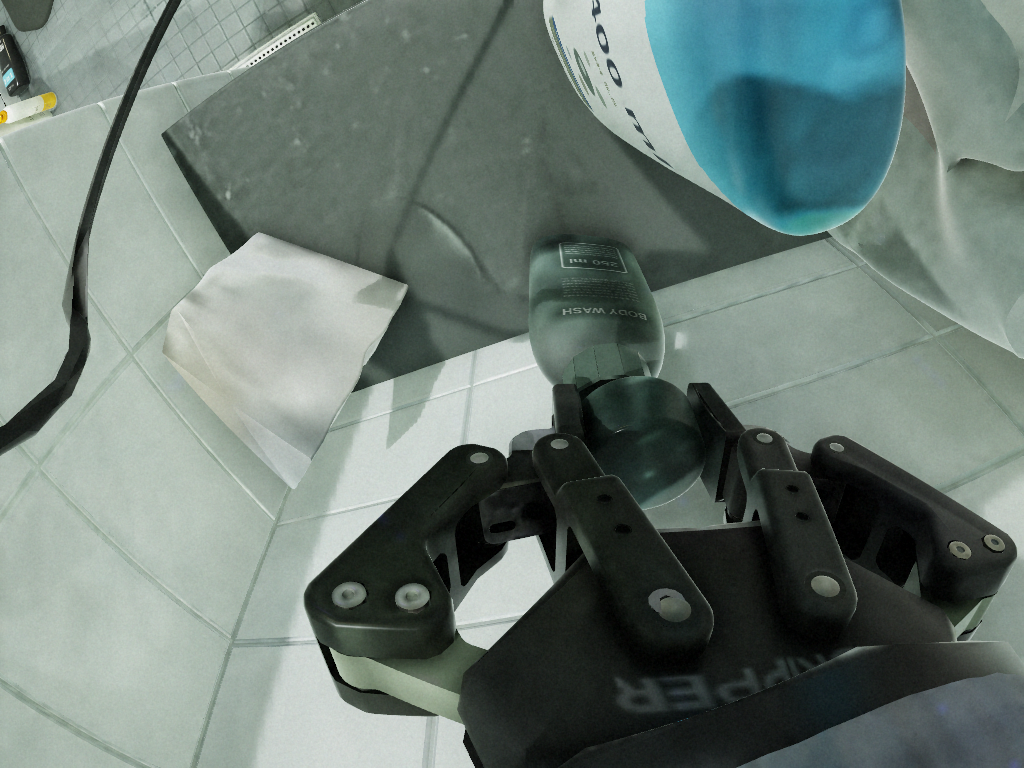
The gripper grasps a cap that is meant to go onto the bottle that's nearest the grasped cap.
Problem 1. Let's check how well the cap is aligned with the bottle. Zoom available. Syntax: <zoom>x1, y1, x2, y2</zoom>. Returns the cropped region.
<zoom>530, 310, 750, 530</zoom>
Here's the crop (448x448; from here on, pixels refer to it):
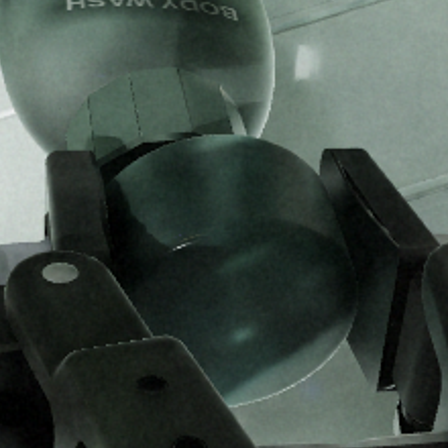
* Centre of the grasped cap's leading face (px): (208, 223)
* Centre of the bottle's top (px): (167, 210)
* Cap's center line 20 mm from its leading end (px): (230, 312)
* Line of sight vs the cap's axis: 40 deg
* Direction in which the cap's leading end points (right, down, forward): [0.02, -0.57, 0.82]
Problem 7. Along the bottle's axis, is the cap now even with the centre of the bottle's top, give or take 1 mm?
No
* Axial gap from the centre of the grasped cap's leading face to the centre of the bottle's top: 14.4 mm
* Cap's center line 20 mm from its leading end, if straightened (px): (230, 314)
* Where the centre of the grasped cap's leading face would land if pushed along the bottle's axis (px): (194, 166)
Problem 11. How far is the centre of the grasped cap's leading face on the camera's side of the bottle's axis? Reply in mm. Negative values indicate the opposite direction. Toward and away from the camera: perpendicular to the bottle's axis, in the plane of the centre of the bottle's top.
7.9
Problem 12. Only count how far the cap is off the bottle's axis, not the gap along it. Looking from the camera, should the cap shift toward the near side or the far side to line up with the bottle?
Far side
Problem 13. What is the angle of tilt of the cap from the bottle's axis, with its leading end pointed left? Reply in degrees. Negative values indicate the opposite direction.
0
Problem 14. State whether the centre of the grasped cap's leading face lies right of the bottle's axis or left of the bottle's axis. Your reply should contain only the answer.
Right
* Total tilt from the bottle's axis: 1 deg
